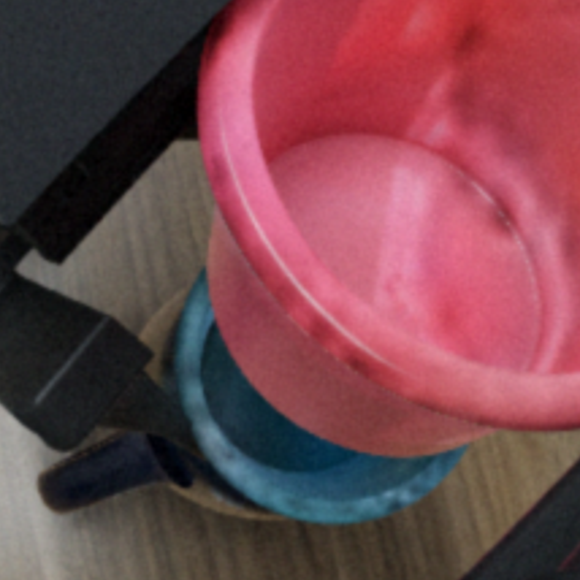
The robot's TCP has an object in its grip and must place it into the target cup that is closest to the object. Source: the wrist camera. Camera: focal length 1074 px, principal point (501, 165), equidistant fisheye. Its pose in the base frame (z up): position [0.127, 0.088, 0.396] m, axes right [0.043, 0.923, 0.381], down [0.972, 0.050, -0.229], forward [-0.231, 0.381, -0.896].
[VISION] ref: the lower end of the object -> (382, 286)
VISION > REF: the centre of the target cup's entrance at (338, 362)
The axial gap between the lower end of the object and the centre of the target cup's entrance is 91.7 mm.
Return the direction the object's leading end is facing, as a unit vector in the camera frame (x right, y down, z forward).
[-0.41, 0.49, 0.77]

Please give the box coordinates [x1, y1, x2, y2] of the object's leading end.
[207, 133, 542, 457]

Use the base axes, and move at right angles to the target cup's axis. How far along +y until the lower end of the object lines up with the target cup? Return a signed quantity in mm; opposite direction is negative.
16

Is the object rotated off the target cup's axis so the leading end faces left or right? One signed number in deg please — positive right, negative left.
-3

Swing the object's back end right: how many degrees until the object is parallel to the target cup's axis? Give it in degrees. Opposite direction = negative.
-3

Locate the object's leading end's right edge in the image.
(541, 298)

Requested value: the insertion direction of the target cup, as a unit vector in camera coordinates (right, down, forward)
[-0.38, 0.23, 0.90]

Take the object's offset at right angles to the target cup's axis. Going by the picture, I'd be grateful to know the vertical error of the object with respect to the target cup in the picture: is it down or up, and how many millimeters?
Up, 5 mm

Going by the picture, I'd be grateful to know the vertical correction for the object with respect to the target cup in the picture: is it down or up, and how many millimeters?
Down, 5 mm

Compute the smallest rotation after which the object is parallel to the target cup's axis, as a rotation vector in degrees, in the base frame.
[3, 16, 0]

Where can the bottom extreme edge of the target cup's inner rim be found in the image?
(336, 501)

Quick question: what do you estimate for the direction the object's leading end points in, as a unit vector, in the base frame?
[0.28, -0.06, -0.96]

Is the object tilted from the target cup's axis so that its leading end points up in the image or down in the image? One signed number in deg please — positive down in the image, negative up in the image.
17

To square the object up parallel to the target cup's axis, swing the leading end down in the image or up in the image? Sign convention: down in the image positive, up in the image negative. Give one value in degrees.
-17

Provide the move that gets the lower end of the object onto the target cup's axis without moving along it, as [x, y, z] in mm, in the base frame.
[6.1, 15.8, 0.0]

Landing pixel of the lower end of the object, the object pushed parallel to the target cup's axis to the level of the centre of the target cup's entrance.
(271, 335)
